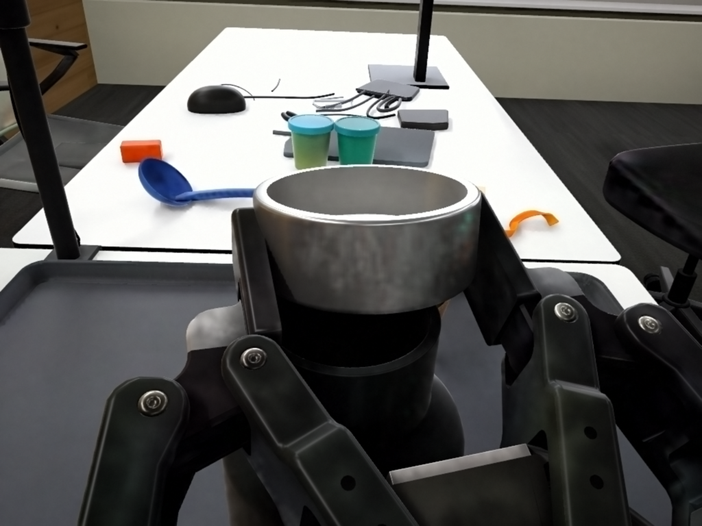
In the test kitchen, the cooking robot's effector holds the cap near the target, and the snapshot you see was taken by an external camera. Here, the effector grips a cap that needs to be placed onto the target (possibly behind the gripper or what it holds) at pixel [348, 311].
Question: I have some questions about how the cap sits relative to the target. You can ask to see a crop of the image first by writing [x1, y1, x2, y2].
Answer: [130, 110, 520, 500]
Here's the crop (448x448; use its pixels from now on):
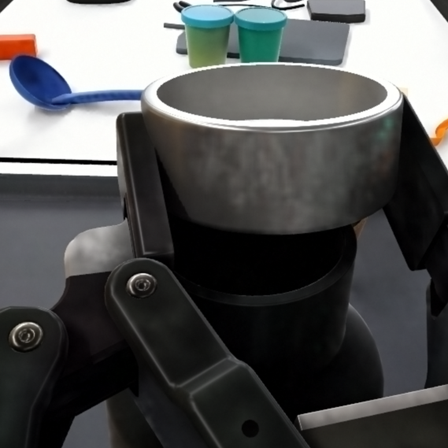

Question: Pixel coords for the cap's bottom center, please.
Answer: (271, 182)

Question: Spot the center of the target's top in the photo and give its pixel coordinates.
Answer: (250, 231)

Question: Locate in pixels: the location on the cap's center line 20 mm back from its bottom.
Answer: (271, 97)

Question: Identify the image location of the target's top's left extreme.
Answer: (143, 225)

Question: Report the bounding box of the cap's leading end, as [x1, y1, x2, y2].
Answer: [147, 142, 394, 238]

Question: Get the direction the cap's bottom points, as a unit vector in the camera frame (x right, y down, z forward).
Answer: [0.00, 0.93, 0.37]

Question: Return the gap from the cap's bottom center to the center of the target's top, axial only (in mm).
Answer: 8.7 mm

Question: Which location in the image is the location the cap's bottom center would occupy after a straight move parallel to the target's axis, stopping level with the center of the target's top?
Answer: (269, 213)

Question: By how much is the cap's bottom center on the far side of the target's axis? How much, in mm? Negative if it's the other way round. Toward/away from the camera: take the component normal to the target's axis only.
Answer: 7.6

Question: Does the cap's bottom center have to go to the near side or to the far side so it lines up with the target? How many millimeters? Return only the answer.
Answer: Near side, 7.6 mm

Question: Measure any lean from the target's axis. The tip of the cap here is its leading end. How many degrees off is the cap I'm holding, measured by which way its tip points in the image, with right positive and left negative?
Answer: 3°

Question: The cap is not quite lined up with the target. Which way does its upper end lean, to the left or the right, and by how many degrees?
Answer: To the left, 3°

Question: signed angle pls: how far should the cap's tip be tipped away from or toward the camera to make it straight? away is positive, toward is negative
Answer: +10°

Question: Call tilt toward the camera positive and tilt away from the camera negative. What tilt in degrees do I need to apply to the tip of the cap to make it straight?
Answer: -10°
